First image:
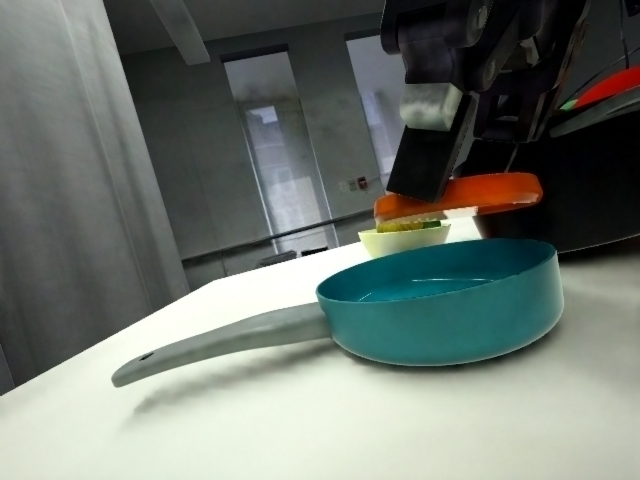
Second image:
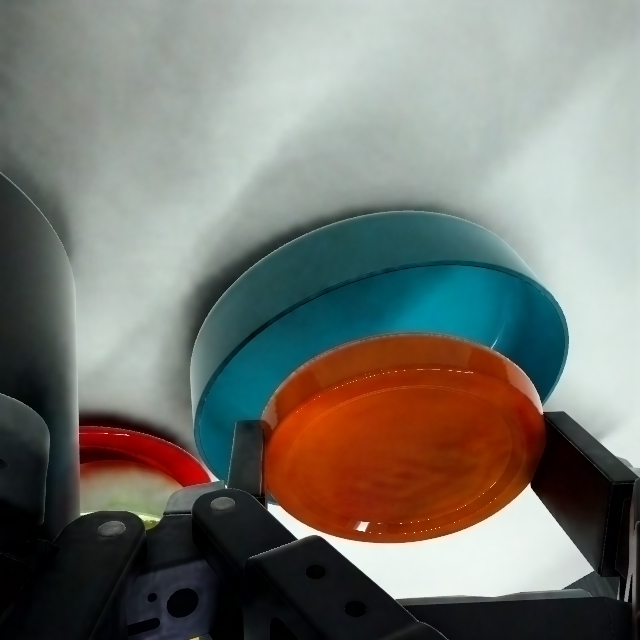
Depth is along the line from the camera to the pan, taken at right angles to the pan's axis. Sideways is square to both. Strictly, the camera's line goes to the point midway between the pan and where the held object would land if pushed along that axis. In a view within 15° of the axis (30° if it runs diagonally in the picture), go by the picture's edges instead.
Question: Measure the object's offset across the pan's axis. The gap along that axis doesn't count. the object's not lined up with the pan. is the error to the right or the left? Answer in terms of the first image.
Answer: to the right
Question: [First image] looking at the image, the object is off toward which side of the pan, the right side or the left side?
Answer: the right side
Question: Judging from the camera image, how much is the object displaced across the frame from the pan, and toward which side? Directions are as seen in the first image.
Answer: 20.2 mm toward the right
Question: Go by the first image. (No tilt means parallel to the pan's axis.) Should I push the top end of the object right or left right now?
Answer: Left
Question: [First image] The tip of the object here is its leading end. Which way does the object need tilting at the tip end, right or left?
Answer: Right
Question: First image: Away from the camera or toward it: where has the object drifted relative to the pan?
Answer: Toward it
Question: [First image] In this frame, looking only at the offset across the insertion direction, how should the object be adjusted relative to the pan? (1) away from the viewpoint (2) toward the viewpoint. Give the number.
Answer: 1
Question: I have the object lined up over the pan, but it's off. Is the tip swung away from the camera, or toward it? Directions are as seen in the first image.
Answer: Toward the camera.
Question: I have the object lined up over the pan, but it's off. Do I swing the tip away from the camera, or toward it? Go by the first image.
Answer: Away from the camera.
